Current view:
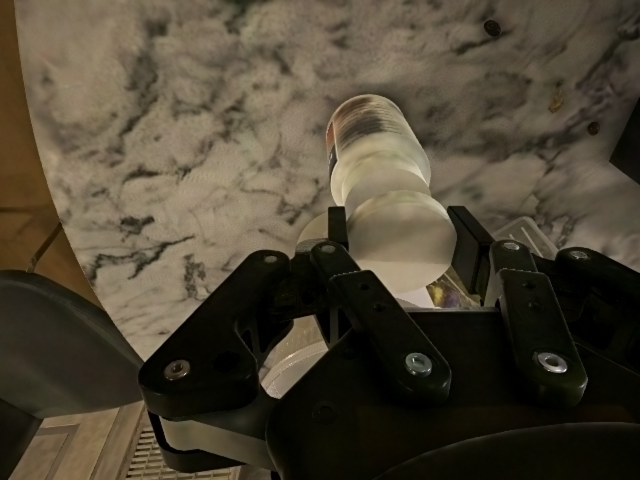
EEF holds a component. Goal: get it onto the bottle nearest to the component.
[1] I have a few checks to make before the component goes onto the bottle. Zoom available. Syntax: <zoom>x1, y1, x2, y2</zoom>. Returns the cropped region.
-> <zoom>330, 110, 540, 320</zoom>
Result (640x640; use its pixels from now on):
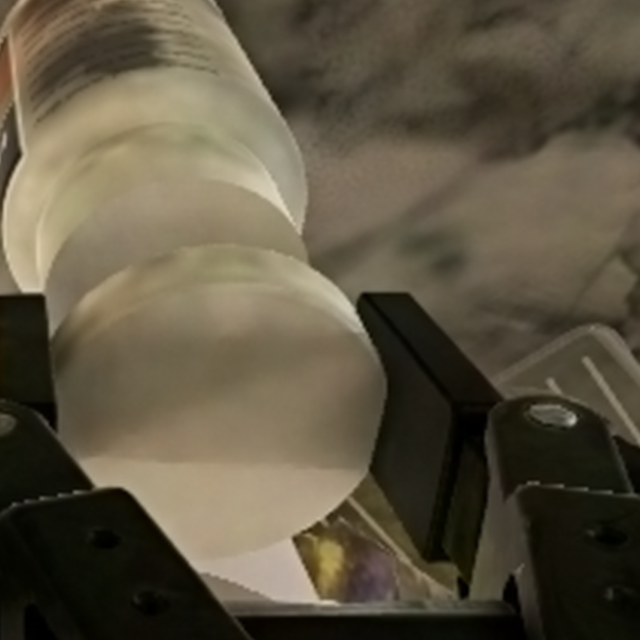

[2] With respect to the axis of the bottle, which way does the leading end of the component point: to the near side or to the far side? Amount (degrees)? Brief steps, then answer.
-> Leading end at [200, 390]
10 mm back along its center line: [212, 433]
If it were straight, that would be at [212, 434]
The difference has a component of 1.6 px to the near side
At about 5.68 px/mm, that's 1.6 / 5.68 = 0.3 mm
Its rear end leans asin(0.3 / 10) = 2° that way, so its leading end points to the far side
Answer: 2° to the far side

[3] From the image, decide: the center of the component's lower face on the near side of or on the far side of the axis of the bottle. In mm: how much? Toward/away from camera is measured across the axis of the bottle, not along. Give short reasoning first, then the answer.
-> Leading end at [200, 390], bottle at [175, 299]
Gap along the axis ≈ 19.6 mm
Pushed straight on, it lands at [178, 315]
Its miss has a component of 16.1 px to the far side
Scale that way ≈ 5.37 px/mm
Offset = 16.1 / 5.37 = 3.0 mm
Answer: 3.0 mm to the far side

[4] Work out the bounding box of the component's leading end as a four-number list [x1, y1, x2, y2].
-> [34, 243, 368, 516]

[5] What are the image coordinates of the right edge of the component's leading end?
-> [367, 343]

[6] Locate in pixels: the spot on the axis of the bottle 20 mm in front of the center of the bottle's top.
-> [197, 375]

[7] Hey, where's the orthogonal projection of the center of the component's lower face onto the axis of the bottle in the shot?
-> [197, 374]
